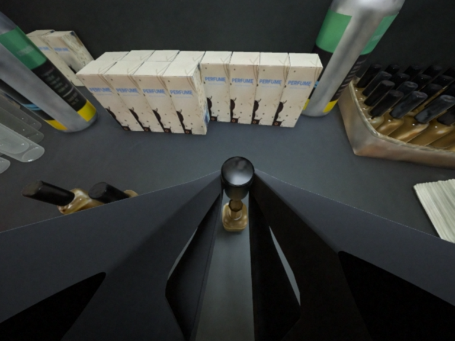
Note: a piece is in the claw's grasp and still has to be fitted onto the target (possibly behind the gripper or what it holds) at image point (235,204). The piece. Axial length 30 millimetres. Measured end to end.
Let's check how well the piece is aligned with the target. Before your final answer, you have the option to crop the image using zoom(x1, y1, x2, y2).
zoom(200, 120, 300, 220)
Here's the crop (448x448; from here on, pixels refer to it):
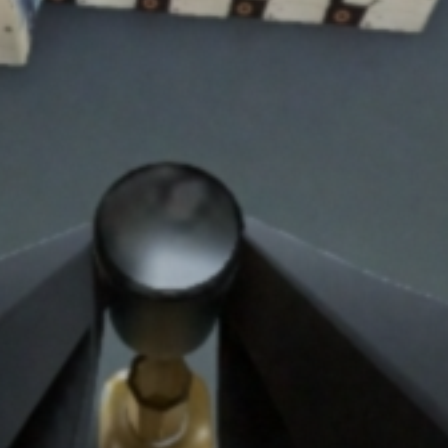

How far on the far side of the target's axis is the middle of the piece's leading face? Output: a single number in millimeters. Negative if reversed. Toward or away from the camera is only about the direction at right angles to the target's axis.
3.3

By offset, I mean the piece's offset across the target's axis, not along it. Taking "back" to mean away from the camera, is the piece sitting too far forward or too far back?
too far back

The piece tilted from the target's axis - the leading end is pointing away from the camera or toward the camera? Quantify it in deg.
7 degrees away

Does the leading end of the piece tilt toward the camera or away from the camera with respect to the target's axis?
Away
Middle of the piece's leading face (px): [162, 307]
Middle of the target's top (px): [159, 378]
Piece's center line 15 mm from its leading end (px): [165, 272]
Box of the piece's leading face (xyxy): [108, 256, 217, 361]
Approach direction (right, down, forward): [0.03, 0.52, 0.86]
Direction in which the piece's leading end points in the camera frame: [0.04, 0.41, 0.91]
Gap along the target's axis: 23.9 mm
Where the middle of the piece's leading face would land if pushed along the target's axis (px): [159, 360]
